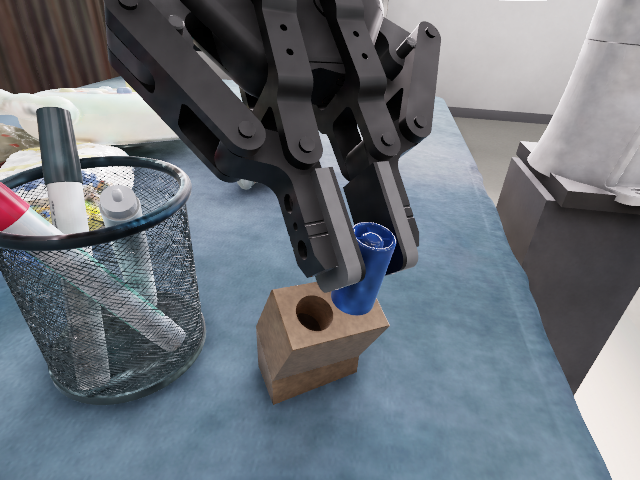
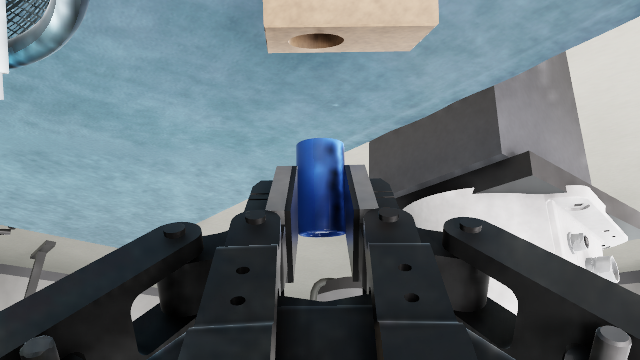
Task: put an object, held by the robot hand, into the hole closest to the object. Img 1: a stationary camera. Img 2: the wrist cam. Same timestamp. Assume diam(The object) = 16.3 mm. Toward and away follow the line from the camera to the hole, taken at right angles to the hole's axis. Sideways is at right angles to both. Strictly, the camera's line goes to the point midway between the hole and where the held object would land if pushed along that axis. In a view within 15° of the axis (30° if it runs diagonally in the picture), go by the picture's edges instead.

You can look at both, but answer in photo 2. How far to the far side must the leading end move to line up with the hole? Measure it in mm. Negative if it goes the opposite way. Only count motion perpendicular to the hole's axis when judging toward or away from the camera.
-10.7
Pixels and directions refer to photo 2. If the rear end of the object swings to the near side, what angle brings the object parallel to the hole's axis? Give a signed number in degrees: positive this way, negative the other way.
-15
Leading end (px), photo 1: (352, 299)
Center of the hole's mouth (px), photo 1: (314, 312)
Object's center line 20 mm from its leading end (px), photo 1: (365, 258)
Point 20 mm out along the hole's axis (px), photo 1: (329, 290)
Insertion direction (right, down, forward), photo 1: [-0.30, 0.59, 0.75]
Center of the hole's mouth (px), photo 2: (316, 41)
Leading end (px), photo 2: (319, 145)
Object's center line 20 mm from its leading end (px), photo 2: (321, 203)
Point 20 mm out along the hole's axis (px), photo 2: (318, 105)
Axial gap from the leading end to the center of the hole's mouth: 31.8 mm
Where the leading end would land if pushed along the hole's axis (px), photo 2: (316, 50)
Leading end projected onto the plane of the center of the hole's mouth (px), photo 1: (325, 334)
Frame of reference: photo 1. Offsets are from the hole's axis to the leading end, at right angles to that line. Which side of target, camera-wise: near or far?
Near.
